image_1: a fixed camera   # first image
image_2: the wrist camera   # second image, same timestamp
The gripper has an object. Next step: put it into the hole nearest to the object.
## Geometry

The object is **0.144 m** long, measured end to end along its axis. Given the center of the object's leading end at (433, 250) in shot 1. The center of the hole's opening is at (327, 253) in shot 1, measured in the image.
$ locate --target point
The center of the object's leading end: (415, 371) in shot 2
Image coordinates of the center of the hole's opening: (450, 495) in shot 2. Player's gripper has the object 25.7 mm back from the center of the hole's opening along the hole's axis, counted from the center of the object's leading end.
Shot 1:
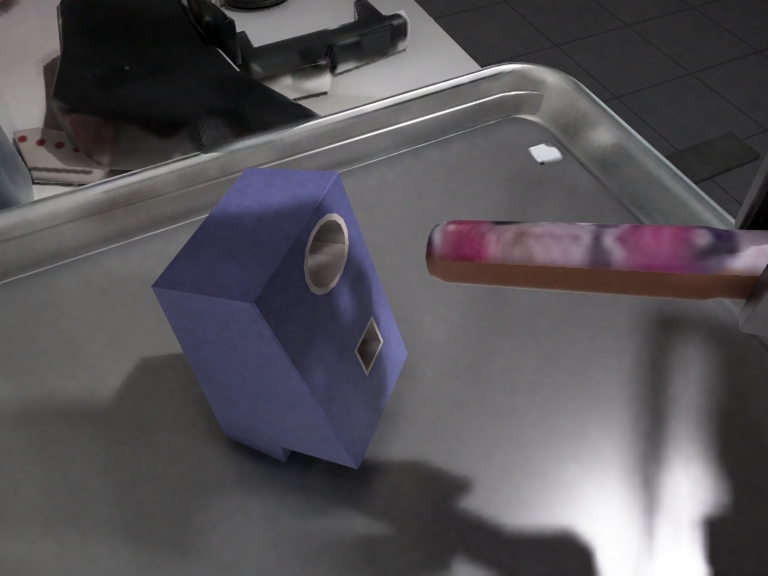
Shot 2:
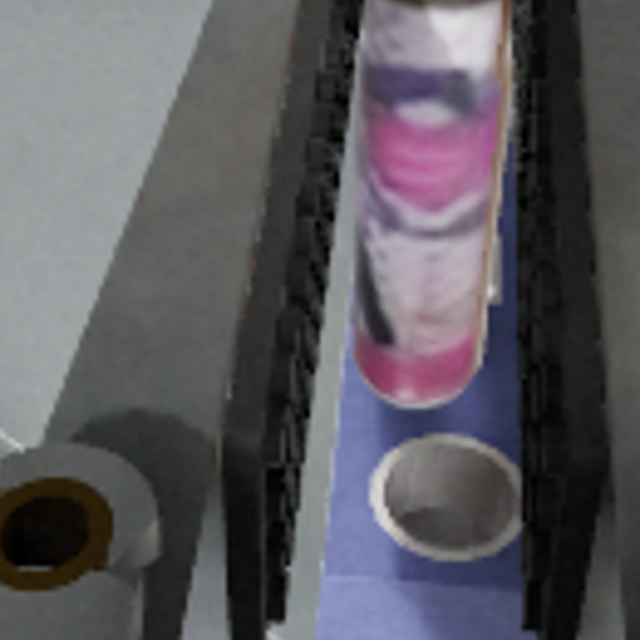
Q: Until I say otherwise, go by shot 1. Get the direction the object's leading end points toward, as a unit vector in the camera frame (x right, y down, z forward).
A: [-0.91, -0.07, 0.41]
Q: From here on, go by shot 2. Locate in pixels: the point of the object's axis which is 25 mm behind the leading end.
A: (423, 252)
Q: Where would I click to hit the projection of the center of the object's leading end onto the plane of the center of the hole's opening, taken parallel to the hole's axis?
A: (398, 474)
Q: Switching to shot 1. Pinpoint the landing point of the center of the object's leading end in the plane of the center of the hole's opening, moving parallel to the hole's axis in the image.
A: (342, 241)
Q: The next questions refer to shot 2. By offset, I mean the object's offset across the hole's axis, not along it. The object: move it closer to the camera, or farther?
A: Closer
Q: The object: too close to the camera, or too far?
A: Too far
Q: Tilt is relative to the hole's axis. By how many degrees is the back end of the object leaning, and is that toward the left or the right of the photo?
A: 3°, toward the left.
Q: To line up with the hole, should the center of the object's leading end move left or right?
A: right
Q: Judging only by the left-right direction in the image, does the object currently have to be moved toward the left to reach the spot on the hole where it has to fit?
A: No
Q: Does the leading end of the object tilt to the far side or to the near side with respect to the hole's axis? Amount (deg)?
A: far side, 1°
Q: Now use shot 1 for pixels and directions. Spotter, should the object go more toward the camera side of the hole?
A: Yes
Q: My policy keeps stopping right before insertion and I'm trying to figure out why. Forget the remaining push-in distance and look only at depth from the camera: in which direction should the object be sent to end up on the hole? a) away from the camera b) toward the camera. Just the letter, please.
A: b
